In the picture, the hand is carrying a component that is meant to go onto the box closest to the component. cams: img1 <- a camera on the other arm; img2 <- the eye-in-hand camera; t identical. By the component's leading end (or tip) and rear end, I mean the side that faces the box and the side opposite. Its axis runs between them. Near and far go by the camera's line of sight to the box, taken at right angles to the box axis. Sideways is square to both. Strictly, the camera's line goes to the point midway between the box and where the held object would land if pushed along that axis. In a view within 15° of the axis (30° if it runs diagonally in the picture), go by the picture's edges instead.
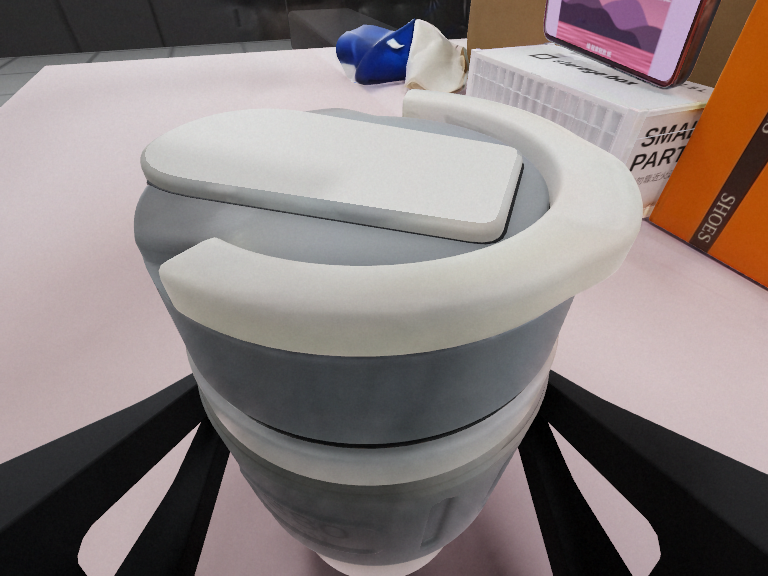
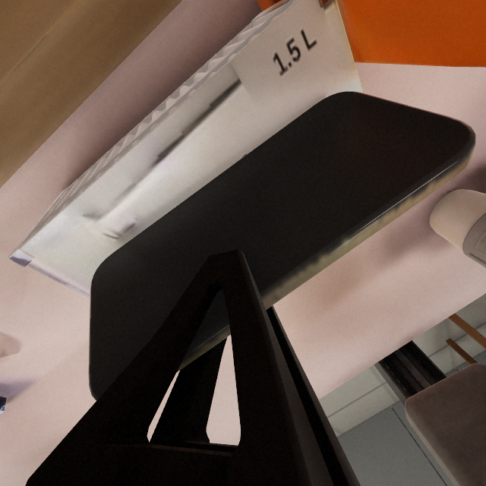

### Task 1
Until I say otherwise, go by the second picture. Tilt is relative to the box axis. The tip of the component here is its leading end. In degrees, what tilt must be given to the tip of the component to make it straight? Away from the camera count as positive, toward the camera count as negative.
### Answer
+9°
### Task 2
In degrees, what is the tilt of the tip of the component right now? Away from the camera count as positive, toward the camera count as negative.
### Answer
-9°
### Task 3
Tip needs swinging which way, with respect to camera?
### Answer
Away from the camera.
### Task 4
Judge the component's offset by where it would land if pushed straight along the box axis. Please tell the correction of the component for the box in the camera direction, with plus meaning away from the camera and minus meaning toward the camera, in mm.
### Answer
+10.4 mm
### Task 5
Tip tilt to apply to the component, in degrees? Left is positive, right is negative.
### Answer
-5°
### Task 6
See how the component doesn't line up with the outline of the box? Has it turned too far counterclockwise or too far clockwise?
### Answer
clockwise
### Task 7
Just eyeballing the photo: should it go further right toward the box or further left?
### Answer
It should go further left.
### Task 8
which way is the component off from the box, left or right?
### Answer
right
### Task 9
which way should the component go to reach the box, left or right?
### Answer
left
